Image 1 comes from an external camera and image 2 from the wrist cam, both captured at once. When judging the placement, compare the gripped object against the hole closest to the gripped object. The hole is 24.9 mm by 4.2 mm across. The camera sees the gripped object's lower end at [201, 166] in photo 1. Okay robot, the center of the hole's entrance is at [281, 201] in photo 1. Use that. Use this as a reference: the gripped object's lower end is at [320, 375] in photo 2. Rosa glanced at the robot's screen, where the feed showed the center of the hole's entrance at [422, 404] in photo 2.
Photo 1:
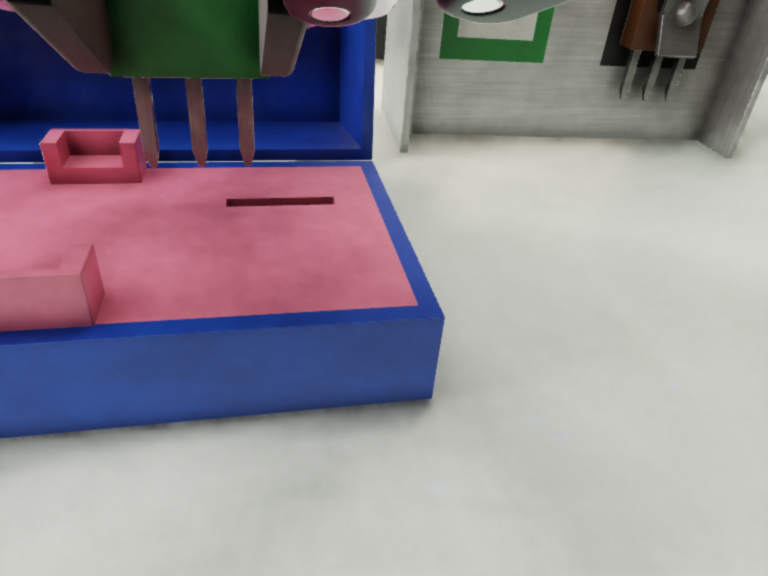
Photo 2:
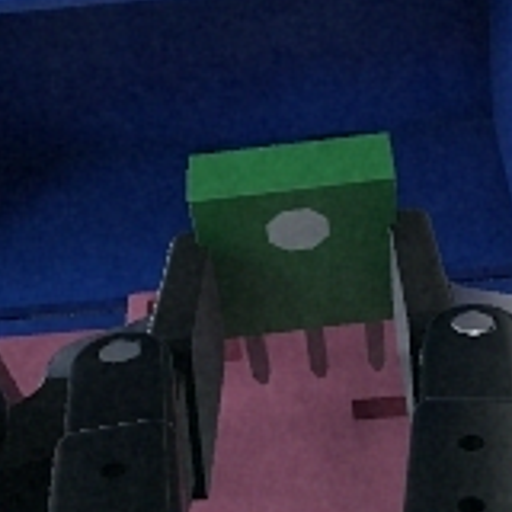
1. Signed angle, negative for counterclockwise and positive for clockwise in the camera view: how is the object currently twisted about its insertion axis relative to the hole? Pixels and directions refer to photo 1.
-3°
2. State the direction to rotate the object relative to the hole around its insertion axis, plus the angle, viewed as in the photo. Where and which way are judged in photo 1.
clockwise, 3°
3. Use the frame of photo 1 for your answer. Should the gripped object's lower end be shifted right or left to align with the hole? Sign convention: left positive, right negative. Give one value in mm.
-17
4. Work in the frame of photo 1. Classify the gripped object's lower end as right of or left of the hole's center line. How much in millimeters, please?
Left, 17 mm
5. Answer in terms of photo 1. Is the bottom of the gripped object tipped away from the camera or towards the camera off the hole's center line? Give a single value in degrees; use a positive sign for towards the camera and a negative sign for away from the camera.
1
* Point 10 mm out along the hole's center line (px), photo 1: [280, 160]
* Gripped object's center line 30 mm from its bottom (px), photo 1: [187, 19]
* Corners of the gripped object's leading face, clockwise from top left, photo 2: [258, 378], [382, 363], [383, 372], [259, 387]
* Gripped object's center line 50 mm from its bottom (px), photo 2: [292, 184]
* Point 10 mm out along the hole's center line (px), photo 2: [420, 372]
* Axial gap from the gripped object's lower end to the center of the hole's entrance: 8 mm
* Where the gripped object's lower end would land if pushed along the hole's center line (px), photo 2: [325, 400]
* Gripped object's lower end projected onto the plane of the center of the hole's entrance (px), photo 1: [205, 199]
